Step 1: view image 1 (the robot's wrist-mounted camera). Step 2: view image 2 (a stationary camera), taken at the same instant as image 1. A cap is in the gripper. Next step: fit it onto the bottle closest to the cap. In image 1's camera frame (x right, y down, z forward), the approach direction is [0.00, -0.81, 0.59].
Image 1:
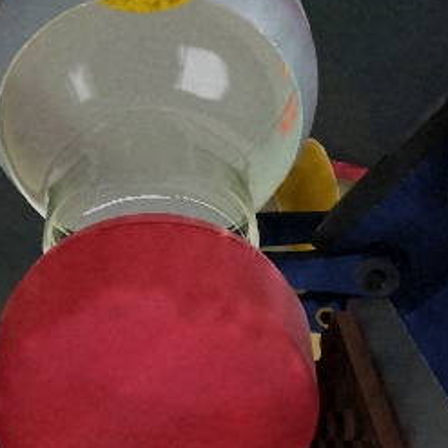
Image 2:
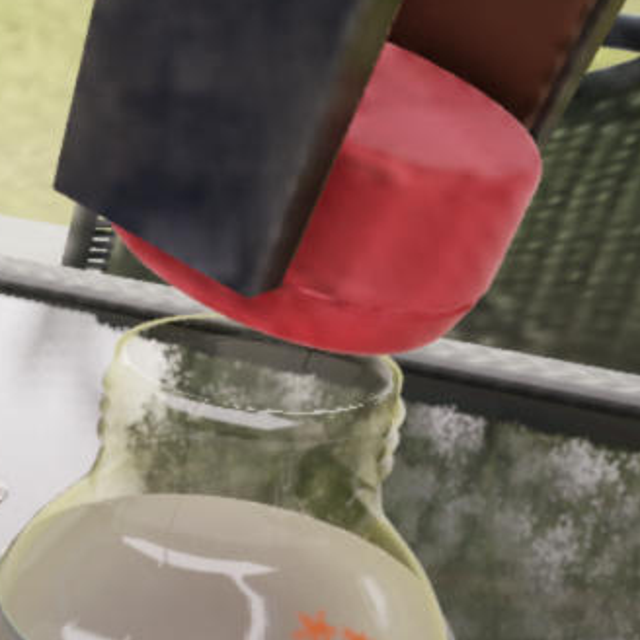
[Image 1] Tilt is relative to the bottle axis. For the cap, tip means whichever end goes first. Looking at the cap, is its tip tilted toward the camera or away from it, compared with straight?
away
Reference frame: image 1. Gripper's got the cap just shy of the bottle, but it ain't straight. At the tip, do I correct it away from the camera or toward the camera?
Toward
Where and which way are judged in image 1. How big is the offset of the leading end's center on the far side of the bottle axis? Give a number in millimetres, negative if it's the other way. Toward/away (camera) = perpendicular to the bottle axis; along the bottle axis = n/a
0.3
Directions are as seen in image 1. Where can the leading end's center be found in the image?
(152, 334)
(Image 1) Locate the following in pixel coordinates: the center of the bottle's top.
(150, 270)
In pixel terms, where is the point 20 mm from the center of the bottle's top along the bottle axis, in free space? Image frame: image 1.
(153, 392)
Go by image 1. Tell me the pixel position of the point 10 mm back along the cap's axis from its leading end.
(153, 384)
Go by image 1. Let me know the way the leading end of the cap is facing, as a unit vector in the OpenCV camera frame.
[0.01, -0.59, 0.81]
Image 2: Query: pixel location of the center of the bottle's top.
(255, 359)
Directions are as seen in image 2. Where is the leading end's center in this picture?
(271, 254)
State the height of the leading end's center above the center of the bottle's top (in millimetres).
11.0
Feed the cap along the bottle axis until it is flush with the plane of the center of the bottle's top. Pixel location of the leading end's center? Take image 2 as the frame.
(253, 358)
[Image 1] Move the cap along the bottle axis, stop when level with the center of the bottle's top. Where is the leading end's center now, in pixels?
(151, 272)
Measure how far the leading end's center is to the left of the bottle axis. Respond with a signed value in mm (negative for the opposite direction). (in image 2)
0.3
